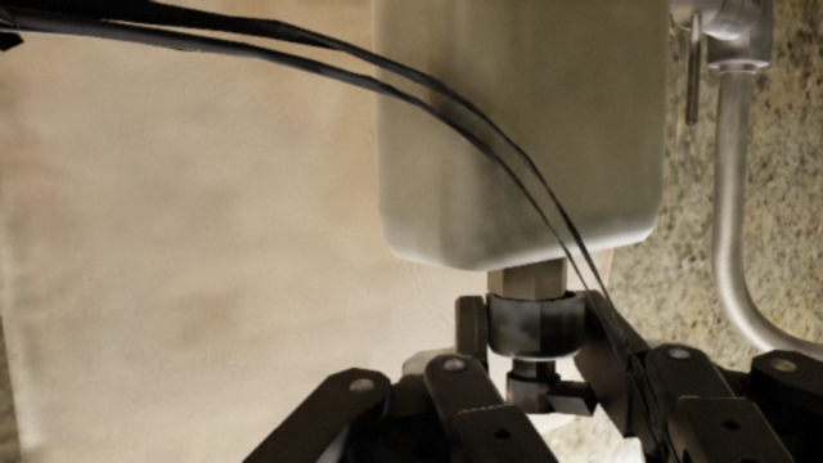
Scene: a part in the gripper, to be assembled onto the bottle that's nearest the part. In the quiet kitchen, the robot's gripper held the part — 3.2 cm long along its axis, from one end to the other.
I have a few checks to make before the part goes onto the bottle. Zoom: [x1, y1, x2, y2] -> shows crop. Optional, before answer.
[430, 200, 670, 440]
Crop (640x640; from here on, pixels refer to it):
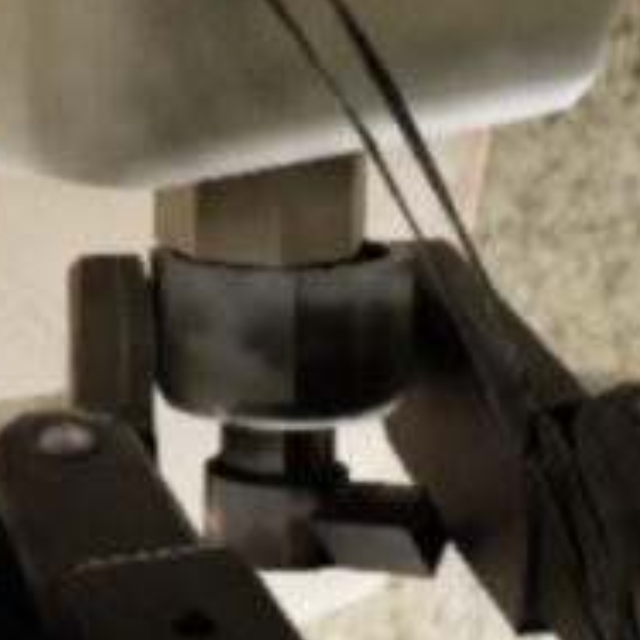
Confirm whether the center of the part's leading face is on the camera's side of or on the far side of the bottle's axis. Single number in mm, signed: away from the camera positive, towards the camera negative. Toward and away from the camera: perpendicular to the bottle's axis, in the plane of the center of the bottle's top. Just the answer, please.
5.5
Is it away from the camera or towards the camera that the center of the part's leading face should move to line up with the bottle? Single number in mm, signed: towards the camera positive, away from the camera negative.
5.5
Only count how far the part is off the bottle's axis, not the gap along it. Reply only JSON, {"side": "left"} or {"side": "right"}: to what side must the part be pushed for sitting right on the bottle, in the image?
{"side": "left"}
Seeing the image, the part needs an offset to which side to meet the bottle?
The left
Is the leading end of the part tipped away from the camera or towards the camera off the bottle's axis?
away
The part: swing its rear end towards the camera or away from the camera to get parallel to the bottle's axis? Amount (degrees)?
away, 5°
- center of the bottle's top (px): x=259, y=238
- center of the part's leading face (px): x=279, y=245
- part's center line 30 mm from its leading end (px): x=274, y=545
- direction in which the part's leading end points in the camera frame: [0.00, -1.00, -0.08]
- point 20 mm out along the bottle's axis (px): x=255, y=439
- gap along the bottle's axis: 2.1 mm
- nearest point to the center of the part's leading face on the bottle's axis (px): x=258, y=259
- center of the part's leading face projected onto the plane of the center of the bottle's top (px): x=279, y=224
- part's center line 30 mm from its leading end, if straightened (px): x=273, y=534
